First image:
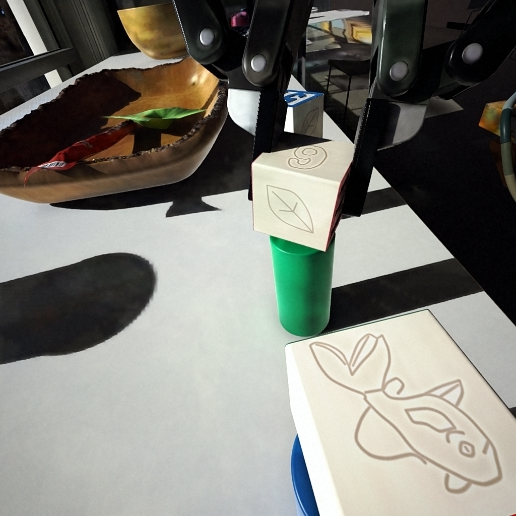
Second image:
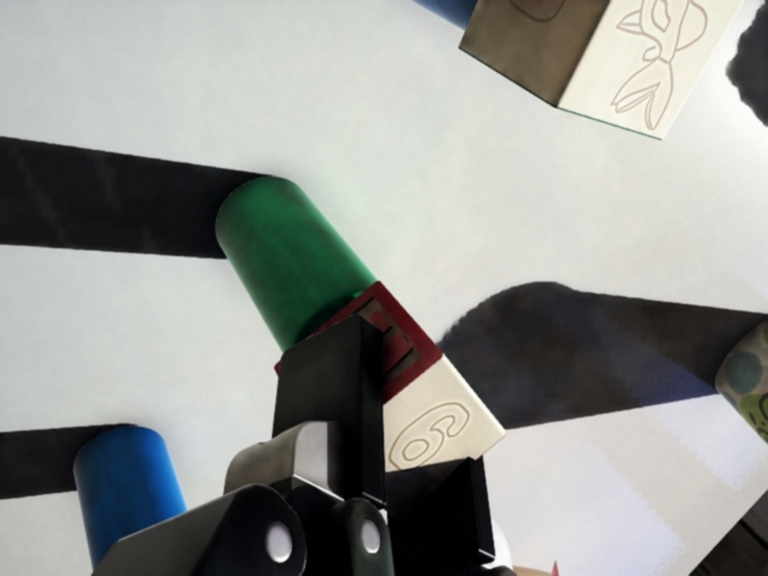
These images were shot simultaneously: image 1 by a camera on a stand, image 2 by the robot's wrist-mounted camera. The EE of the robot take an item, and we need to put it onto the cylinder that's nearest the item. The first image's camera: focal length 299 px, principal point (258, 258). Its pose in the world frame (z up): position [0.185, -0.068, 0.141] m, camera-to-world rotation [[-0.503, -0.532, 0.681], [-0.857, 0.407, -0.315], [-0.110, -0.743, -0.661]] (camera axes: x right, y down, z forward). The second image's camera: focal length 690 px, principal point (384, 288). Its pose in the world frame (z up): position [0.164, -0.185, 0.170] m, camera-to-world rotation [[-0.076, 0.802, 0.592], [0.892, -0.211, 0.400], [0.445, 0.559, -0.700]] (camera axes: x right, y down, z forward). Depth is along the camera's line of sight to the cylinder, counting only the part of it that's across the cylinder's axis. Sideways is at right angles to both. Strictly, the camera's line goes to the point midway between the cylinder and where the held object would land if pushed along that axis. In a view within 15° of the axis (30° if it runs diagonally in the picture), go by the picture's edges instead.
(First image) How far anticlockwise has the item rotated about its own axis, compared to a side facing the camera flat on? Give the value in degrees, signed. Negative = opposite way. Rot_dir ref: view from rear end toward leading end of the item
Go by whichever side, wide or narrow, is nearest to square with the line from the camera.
-15
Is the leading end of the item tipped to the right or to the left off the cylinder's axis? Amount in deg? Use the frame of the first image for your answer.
6 degrees left
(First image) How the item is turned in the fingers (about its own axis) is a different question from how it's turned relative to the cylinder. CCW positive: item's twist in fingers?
-10°
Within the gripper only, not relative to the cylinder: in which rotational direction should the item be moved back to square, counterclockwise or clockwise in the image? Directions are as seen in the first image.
Counterclockwise
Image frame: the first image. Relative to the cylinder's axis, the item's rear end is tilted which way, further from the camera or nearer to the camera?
nearer
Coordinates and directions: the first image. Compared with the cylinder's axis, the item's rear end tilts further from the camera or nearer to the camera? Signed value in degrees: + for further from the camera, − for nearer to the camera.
-4
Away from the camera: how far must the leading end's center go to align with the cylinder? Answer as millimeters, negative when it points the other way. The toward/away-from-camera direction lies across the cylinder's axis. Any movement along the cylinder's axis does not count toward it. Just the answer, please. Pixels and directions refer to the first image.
0
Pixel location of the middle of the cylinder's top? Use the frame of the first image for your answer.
(302, 232)
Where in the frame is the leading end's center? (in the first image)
(300, 220)
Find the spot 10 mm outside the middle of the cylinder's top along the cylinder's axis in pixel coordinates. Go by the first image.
(301, 213)
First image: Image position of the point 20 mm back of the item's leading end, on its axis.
(305, 178)
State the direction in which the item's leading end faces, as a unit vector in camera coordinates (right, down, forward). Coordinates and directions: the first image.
[0.01, 0.70, 0.72]
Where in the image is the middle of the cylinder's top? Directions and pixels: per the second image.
(349, 342)
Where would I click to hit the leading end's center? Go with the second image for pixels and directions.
(361, 359)
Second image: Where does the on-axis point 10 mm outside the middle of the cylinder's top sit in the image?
(367, 369)
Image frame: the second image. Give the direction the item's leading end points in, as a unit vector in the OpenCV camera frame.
[-0.40, -0.47, 0.78]
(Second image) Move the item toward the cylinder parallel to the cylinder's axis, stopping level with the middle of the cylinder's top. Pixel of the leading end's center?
(350, 343)
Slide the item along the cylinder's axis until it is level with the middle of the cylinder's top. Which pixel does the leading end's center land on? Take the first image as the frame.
(300, 232)
